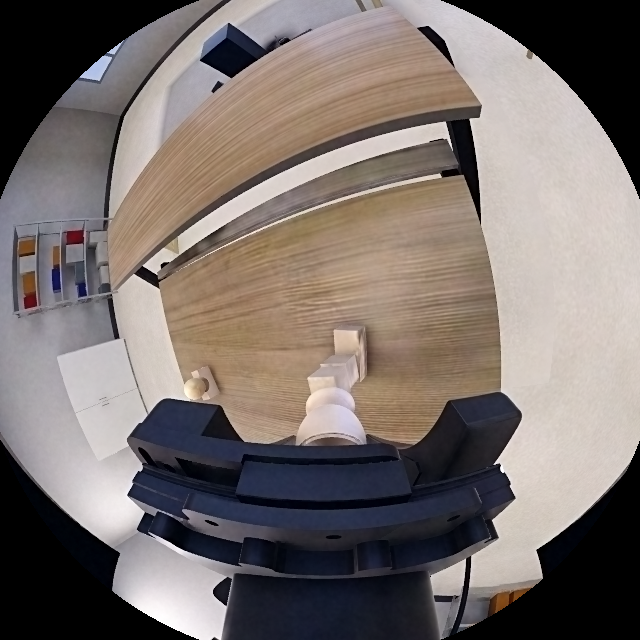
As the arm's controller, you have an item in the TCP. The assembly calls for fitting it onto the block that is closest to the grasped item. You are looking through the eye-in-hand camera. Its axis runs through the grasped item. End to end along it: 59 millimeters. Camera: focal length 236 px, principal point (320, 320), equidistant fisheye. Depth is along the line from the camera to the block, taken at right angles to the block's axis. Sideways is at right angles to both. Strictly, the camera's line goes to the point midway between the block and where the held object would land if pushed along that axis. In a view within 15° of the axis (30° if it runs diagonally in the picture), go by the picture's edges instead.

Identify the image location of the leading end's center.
(330, 407)
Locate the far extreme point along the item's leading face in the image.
(317, 422)
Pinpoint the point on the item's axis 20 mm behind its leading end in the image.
(330, 422)
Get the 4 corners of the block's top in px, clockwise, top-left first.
(306, 377), (333, 376), (340, 405), (313, 404)
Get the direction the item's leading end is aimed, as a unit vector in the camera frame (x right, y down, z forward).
[0.02, -0.26, 0.97]
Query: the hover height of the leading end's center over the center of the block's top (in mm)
20.9 mm
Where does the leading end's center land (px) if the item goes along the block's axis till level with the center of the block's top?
(340, 395)
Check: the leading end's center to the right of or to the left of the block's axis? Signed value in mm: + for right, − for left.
14.1
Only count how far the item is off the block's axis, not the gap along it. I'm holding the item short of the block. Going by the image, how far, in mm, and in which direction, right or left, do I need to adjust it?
14.1 mm, left
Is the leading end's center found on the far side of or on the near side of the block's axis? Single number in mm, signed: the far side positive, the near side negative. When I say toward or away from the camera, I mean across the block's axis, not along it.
-9.8
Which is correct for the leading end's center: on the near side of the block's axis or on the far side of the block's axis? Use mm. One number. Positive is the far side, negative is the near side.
-9.8
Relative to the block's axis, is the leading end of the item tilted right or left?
Left
